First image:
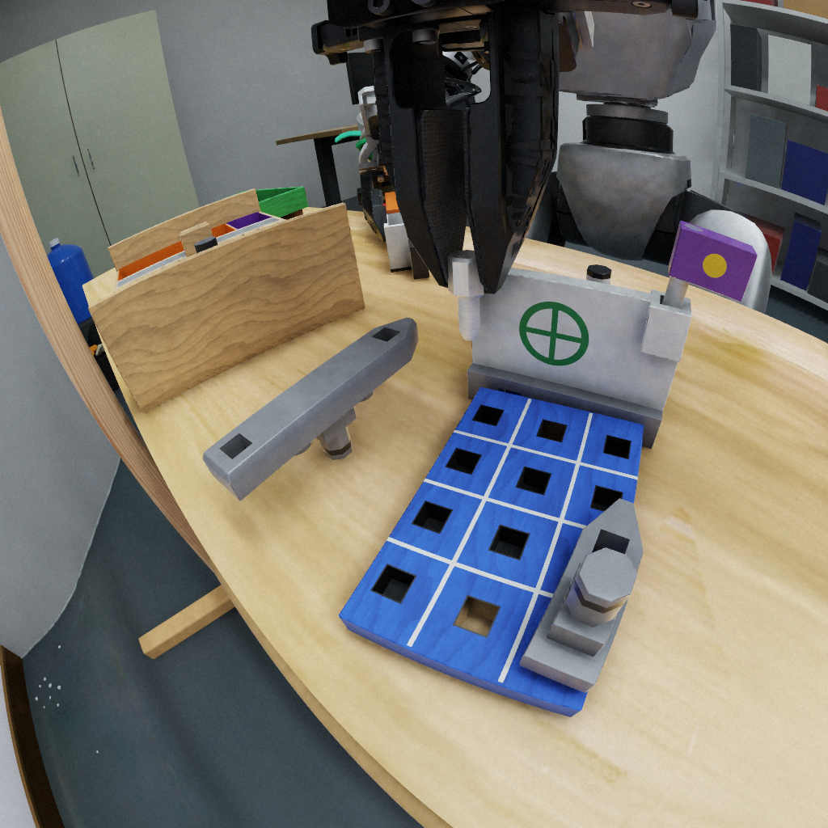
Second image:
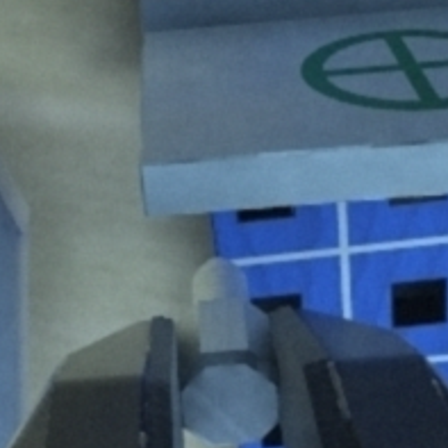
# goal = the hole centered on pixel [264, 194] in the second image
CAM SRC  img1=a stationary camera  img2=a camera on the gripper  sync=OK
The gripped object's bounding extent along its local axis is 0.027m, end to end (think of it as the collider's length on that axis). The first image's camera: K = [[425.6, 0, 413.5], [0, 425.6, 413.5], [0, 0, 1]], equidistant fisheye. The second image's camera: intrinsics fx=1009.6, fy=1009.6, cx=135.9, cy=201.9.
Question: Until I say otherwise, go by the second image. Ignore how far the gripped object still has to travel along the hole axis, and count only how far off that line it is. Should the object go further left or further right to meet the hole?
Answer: right
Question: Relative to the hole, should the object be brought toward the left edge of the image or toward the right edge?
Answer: It should be brought toward the right edge.
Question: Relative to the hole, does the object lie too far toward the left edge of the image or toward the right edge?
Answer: It lies too far toward the left edge.
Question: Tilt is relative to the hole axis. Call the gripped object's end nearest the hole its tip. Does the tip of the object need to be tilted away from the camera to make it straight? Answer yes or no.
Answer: no
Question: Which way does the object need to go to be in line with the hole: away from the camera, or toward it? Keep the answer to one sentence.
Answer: It needs to go away from the camera.
